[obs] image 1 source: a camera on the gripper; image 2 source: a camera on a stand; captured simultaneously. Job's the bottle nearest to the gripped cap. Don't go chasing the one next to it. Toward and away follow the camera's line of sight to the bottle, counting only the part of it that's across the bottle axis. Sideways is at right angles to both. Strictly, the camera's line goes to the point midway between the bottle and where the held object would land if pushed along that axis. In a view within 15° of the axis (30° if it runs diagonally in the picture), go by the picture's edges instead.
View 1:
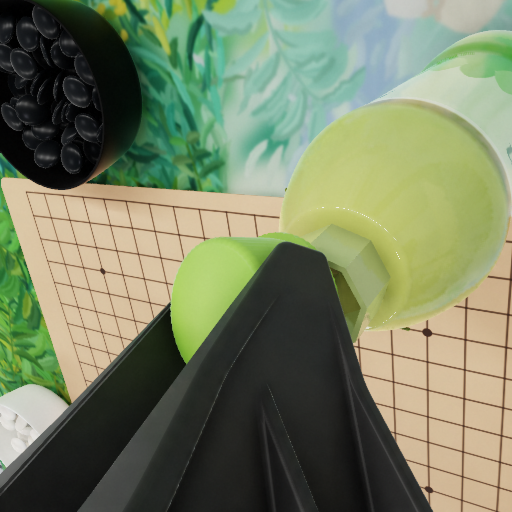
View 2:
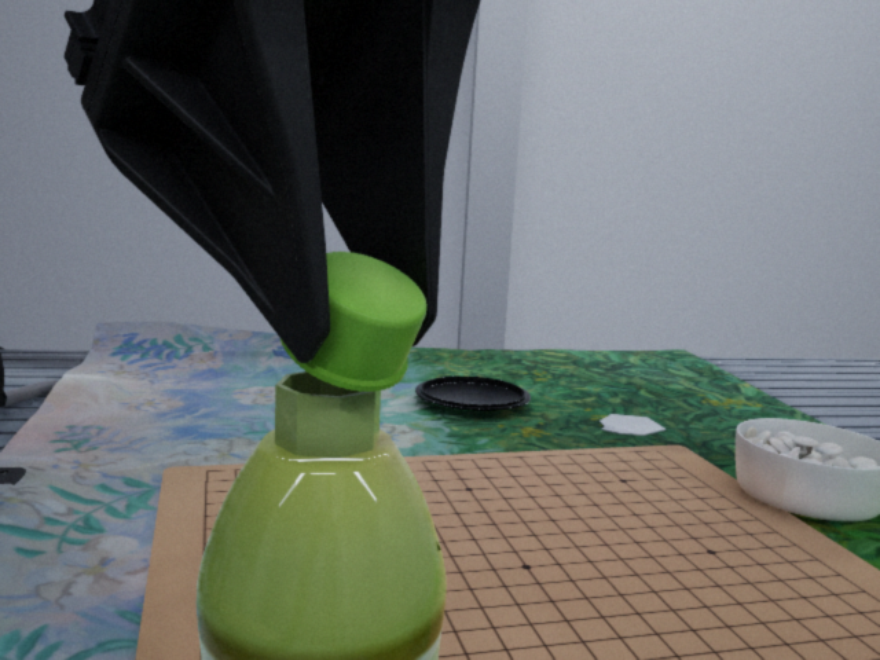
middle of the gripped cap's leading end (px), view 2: [343, 347]
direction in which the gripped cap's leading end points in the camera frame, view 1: [0.70, 0.00, 0.71]
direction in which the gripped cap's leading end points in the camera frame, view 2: [-0.37, 0.79, 0.49]
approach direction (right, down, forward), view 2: [-0.05, 0.98, 0.20]
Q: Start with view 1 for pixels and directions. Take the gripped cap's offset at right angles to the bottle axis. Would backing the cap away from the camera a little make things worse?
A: No
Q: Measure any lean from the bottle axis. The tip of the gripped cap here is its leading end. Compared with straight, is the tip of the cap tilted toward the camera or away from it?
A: The tip is tilted 9° away from the camera.
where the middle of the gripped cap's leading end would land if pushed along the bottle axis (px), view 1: [300, 287]
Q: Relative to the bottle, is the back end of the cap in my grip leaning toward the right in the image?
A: No
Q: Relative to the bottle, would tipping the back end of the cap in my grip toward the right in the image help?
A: Yes
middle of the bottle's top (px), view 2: [329, 382]
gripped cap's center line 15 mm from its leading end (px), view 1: [230, 312]
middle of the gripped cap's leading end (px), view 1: [279, 307]
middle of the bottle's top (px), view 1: [312, 302]
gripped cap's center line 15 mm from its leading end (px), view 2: [363, 298]
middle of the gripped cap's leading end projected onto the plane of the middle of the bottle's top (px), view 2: [342, 386]
